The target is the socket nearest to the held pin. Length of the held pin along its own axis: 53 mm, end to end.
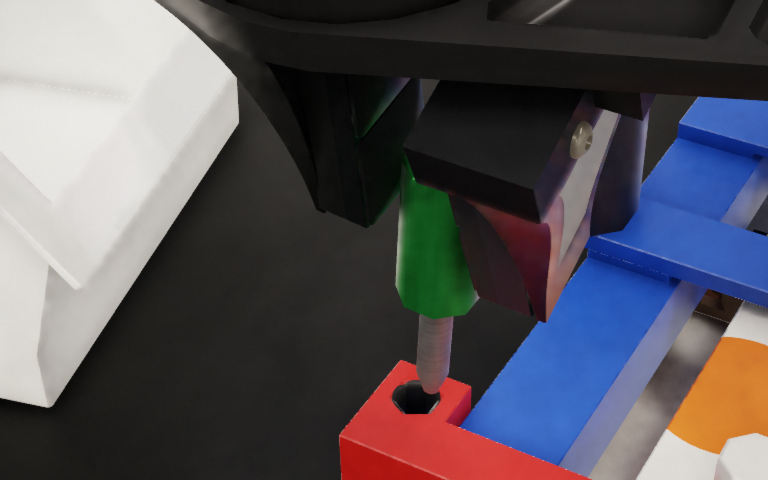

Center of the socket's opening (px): [416, 396]
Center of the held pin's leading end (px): [431, 389]
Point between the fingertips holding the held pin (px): [448, 225]
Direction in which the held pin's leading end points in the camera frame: [-0.03, 0.76, 0.64]
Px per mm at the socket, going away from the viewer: 3.6
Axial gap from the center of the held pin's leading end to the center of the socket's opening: 9.7 mm
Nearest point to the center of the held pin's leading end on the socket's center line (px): [416, 360]
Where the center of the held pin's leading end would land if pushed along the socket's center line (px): [430, 426]
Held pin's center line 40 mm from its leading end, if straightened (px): [431, 218]
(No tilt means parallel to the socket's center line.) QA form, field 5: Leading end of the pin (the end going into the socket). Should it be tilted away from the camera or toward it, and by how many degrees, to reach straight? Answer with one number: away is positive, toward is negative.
-2°
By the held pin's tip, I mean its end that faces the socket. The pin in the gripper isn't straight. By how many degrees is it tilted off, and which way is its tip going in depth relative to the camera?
2°, tip away from the camera
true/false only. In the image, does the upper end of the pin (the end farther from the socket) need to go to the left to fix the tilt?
true
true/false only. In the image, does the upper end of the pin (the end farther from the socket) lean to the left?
false
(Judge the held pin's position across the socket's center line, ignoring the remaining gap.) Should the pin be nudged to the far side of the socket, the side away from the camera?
Yes
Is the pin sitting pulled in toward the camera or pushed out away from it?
Pulled in toward the camera, 8.0 mm.
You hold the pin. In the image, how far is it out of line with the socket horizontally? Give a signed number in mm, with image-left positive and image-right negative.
-2.7 mm
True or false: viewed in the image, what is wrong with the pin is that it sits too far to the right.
True
